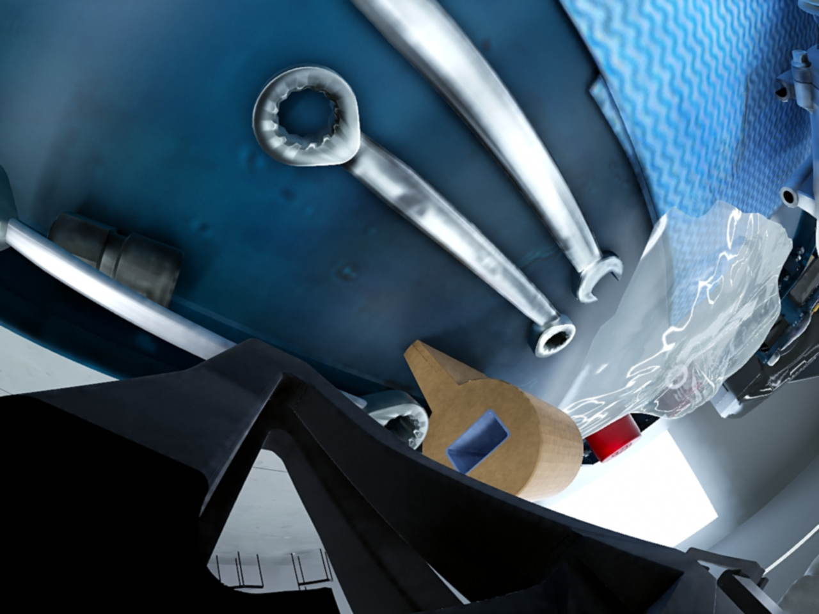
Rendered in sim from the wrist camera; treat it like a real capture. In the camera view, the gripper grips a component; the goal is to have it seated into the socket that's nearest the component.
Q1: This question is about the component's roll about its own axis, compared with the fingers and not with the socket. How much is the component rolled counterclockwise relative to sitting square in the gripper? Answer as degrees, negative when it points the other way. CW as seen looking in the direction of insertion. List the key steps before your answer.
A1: Across its leading end, its midline runs from [407, 447] to [425, 418]
Square in the fingers, that would run from [406, 446] to [427, 419]
So it's rolled about 7° counterclockwise
Final answer: 7

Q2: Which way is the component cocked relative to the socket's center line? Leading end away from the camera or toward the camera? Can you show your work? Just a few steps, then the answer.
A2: Leading end at [416, 433]
50 mm back along its center line: [234, 365]
If it were straight, that would be at [239, 386]
The difference has a component of 13.4 px away from the camera
At about 1.9 px/mm, that's 13.4 / 1.9 = 7.1 mm
Its rear end leans asin(7.1 / 50) = 8° that way, so its leading end points toward the camera
Final answer: toward

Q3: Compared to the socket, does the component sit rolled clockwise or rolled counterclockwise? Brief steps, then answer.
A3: Across its leading end, its midline runs from [407, 447] to [425, 418]
Matched to the socket, that would run from [405, 444] to [428, 421]
So it's rolled about 16° counterclockwise
Final answer: counterclockwise

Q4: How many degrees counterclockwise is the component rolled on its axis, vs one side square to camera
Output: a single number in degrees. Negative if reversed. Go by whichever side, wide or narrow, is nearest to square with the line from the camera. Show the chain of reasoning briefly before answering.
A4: Across its leading end, its midline runs from [407, 447] to [425, 418]
Square to the camera, that would run from [411, 450] to [421, 415]
So it's rolled about 21° clockwise
Final answer: -21

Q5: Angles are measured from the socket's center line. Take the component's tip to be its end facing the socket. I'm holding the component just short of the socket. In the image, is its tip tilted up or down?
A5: Down

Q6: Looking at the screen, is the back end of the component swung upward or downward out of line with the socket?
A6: upward

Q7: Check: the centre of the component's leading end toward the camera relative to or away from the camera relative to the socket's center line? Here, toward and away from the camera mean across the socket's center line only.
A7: away

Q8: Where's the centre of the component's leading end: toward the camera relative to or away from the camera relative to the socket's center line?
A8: away

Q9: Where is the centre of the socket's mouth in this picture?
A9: [476, 443]

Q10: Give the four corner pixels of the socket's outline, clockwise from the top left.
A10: [446, 450], [489, 410], [508, 435], [462, 476]

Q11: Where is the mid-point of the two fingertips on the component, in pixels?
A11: [273, 374]

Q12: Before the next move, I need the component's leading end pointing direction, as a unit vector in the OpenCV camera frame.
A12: [0.72, 0.44, 0.54]

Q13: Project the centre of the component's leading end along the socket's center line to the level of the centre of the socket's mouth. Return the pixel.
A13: [463, 441]
